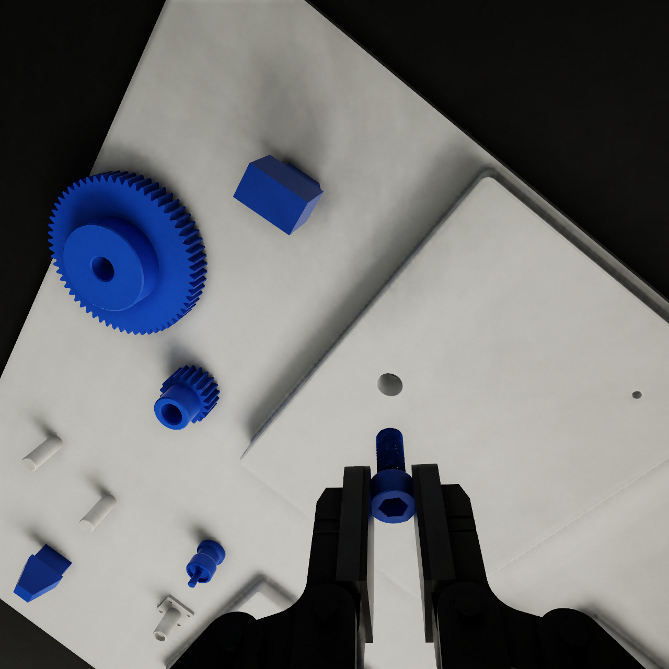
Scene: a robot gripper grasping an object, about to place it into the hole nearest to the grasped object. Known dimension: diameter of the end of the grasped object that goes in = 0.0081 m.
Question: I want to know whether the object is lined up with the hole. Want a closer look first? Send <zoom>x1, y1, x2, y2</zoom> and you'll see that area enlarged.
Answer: <zoom>320, 340, 510, 530</zoom>
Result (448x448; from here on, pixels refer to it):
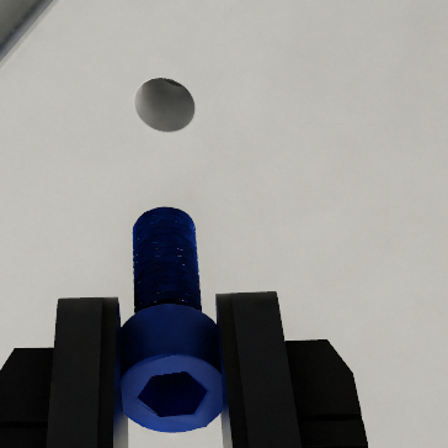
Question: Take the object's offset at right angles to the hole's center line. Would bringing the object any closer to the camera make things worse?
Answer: Yes
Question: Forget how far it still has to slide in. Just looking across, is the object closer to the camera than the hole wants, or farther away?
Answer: closer
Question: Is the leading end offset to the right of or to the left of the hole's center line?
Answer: Right
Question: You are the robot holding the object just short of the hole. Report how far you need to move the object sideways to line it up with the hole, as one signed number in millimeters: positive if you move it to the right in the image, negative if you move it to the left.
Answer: -5.7 mm
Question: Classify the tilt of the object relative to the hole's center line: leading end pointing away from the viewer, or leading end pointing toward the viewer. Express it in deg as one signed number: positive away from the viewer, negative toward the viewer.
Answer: -1.3
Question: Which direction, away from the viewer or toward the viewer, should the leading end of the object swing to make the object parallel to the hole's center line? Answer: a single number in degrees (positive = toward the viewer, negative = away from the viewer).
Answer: -1.3
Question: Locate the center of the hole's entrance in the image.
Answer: (164, 105)
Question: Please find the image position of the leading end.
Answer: (163, 228)
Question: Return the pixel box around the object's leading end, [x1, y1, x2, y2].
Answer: [132, 204, 195, 252]
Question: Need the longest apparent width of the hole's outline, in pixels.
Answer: 61 px
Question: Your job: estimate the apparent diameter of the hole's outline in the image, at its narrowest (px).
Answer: 51 px
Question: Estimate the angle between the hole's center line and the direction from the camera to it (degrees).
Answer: 32.0 deg
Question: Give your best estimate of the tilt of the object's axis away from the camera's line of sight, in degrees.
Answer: 40.5 deg
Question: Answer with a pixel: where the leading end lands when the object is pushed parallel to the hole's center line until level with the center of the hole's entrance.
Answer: (203, 110)
